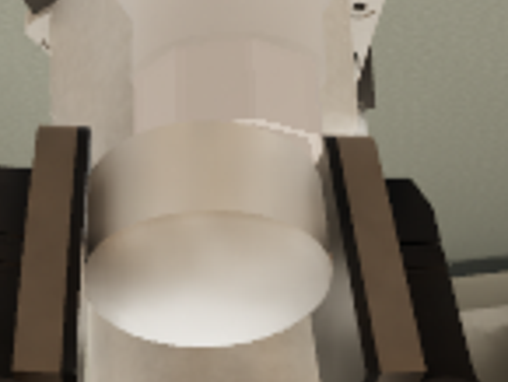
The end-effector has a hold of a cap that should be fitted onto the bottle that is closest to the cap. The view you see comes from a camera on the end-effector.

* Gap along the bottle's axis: 4 mm
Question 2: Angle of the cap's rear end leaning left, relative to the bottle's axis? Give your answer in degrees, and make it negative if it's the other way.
0
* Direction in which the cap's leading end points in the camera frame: [-0.11, -0.71, 0.70]
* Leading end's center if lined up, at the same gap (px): [233, 191]
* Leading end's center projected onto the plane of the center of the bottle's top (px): [202, 166]
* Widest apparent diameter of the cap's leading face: 236 px
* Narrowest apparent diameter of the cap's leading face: 142 px
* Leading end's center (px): [203, 198]
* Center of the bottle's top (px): [232, 158]
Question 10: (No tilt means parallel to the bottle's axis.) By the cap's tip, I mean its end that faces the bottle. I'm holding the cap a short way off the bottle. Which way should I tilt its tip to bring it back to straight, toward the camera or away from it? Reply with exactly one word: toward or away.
toward
